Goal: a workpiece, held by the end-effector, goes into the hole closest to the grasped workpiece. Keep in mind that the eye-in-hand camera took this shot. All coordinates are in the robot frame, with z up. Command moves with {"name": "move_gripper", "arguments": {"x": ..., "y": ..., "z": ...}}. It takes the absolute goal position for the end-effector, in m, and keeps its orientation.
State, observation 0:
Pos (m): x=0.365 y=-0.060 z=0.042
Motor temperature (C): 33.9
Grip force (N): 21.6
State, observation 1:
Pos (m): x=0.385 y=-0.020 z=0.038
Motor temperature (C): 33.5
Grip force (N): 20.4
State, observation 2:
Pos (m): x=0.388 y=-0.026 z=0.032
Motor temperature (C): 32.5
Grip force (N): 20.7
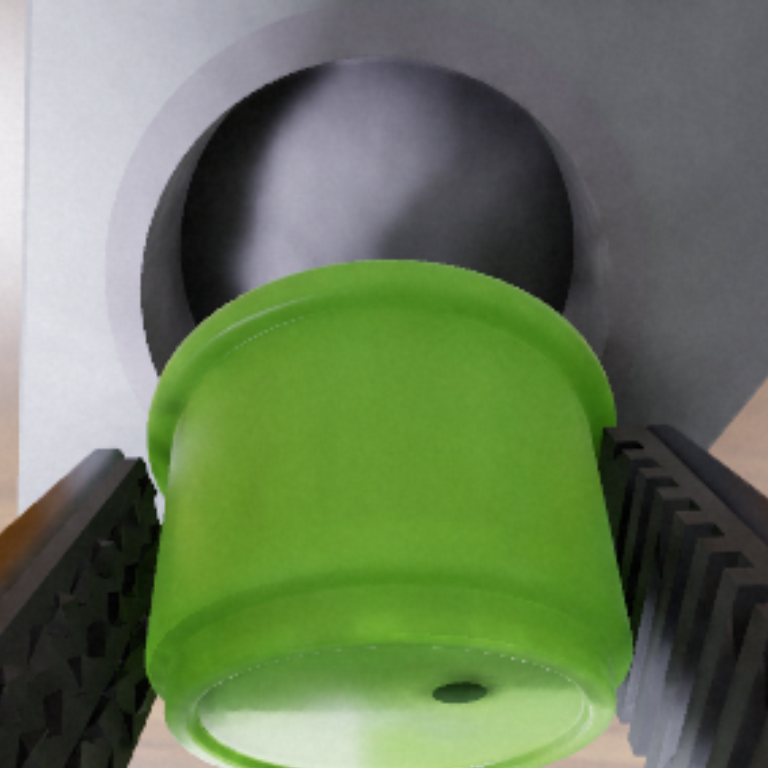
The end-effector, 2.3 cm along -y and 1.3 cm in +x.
{"name": "move_gripper", "arguments": {"x": 0.401, "y": -0.049, "z": 0.032}}

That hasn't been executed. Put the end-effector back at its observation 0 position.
{"name": "move_gripper", "arguments": {"x": 0.365, "y": -0.060, "z": 0.042}}
